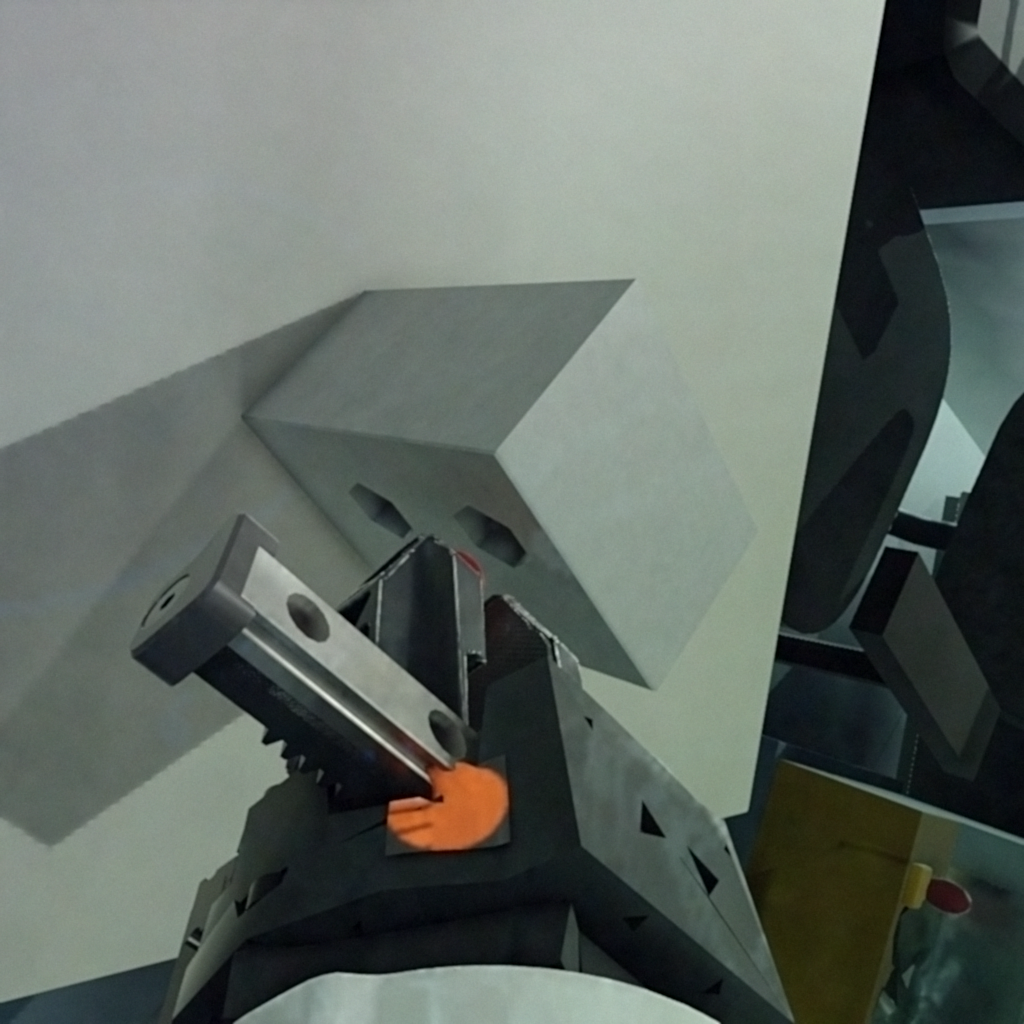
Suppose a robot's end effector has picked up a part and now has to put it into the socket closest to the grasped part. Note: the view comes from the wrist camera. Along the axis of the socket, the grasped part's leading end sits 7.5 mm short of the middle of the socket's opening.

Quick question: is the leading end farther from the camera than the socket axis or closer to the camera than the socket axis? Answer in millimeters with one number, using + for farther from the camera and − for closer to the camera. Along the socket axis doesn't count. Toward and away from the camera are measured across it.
-4.0
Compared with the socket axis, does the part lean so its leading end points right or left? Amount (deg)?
right, 1 deg
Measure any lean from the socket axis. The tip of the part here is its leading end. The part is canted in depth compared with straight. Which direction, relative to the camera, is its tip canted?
Toward the camera
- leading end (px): (471, 557)
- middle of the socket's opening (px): (491, 537)
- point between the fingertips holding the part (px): (457, 564)
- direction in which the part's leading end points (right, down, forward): [0.61, -0.75, 0.25]
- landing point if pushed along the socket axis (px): (493, 529)
